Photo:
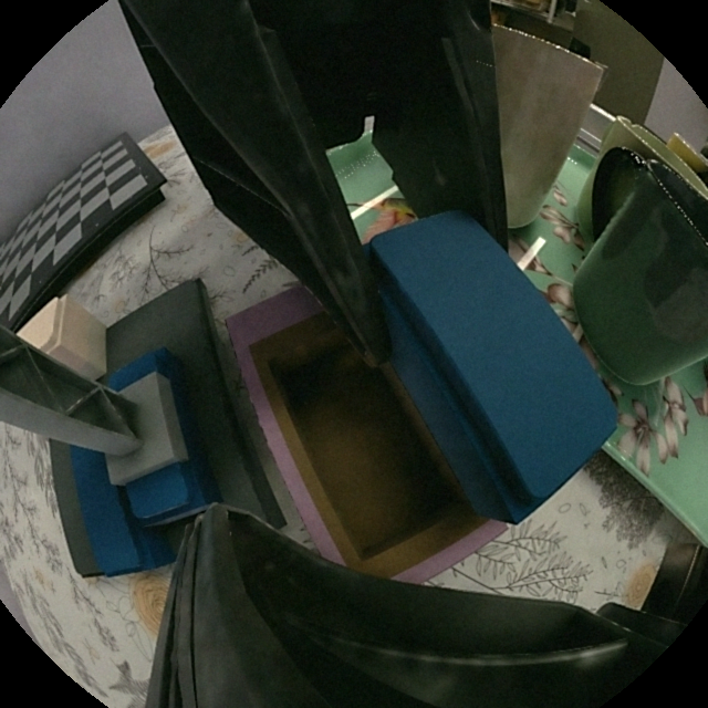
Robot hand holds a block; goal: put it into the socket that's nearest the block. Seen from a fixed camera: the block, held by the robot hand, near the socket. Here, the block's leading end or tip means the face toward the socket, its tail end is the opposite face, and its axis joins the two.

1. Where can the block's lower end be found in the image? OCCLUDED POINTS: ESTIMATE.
[465, 370]
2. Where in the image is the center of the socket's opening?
[362, 432]
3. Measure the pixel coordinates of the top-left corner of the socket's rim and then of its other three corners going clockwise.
[266, 361], [362, 317], [469, 503], [361, 562]
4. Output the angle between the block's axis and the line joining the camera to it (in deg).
28
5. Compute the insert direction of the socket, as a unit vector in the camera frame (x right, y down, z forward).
[0.03, 0.40, 0.92]
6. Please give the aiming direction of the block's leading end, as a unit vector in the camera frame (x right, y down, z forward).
[0.03, 0.40, 0.92]
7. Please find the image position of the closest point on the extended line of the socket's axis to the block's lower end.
[362, 422]
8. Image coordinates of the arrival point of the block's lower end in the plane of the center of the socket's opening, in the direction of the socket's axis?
[448, 388]
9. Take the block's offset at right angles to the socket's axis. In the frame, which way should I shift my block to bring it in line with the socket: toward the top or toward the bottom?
bottom
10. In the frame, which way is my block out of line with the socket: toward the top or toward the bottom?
top
